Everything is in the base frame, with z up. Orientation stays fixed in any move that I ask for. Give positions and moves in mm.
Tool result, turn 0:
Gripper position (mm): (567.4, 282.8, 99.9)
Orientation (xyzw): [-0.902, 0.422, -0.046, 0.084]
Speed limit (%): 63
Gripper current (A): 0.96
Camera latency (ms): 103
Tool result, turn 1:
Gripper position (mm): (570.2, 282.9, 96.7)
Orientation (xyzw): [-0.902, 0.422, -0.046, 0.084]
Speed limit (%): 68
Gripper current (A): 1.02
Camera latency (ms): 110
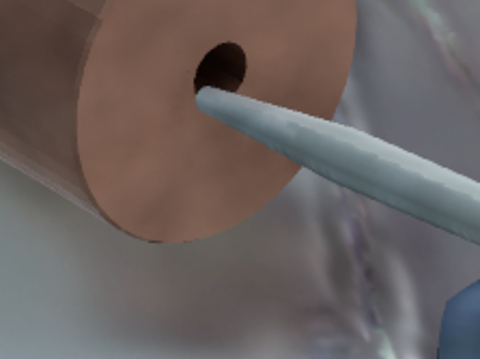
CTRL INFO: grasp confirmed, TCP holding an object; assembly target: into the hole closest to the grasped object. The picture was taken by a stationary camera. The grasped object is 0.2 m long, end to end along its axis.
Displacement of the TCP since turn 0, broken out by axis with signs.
(2.8, 0.1, -3.2)
